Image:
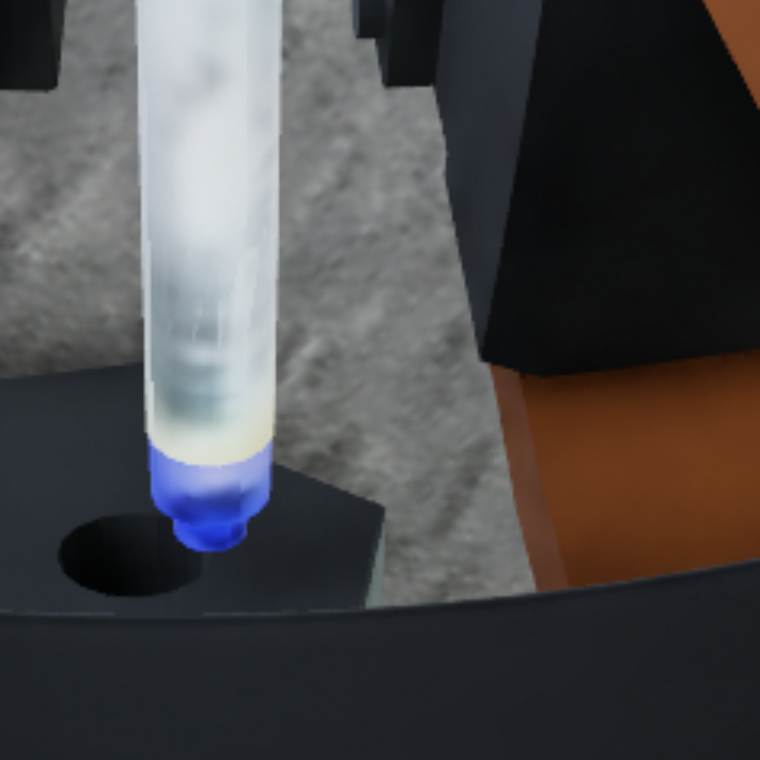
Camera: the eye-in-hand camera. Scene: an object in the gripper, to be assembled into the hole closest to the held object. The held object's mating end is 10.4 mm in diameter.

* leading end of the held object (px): (210, 528)
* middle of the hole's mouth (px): (134, 553)
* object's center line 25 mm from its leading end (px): (210, 325)
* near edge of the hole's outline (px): (133, 597)
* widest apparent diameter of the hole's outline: 153 px
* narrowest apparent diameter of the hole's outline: 82 px
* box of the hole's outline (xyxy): [58, 513, 210, 596]
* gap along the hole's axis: 9.0 mm
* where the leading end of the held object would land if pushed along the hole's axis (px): (211, 599)

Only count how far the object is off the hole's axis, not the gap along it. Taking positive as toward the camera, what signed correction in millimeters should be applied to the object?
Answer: -8.0 mm

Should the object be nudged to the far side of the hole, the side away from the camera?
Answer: Yes

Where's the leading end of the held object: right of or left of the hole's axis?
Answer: right

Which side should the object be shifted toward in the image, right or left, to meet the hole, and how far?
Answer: Left, 7.2 mm

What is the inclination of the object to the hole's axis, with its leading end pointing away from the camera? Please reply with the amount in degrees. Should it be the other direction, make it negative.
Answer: 9

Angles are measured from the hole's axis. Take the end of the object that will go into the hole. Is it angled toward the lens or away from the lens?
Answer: Away from the lens
